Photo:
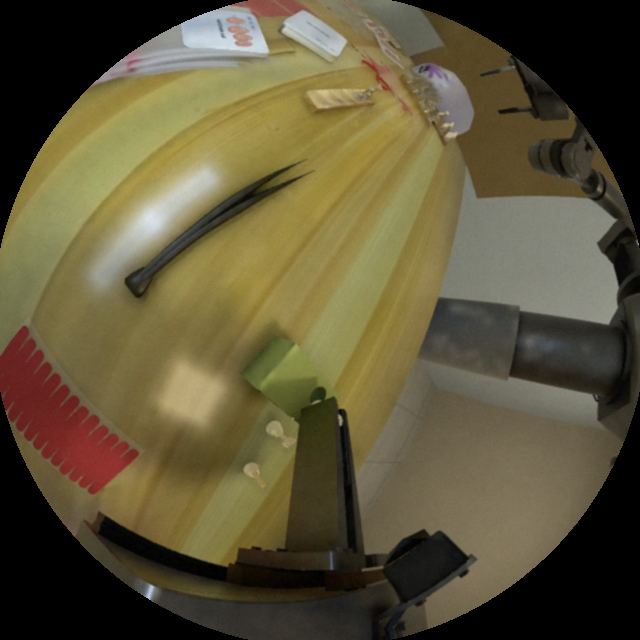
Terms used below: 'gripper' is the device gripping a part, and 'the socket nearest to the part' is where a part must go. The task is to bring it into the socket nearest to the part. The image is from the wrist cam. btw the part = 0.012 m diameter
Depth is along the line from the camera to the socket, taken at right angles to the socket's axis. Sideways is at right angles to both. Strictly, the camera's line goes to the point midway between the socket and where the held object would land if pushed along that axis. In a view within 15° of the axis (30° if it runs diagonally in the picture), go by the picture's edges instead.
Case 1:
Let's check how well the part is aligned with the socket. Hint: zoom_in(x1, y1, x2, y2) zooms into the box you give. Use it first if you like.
zoom_in(280, 360, 380, 460)
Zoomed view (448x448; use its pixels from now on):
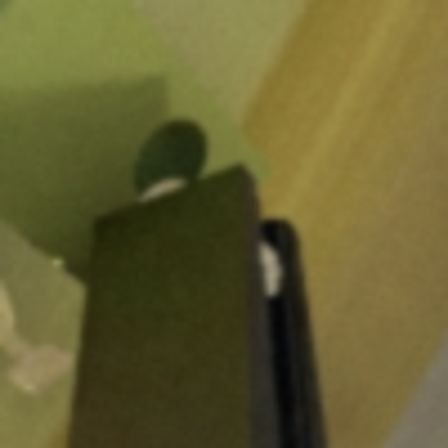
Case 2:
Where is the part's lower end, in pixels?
[165, 217]
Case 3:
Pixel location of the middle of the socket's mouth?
[171, 162]
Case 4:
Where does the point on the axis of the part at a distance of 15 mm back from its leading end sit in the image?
[227, 256]
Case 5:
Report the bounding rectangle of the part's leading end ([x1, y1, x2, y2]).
[130, 179, 199, 254]
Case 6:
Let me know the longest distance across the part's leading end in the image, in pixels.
82
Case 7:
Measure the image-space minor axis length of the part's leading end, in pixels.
62
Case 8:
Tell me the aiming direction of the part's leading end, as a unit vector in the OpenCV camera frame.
[-0.56, -0.04, 0.83]
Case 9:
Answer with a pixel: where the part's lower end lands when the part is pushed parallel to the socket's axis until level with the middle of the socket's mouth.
[151, 208]
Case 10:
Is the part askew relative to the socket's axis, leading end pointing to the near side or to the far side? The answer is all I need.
far side
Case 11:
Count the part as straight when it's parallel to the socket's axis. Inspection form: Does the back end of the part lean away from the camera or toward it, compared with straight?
The back end leans 8° toward the camera.
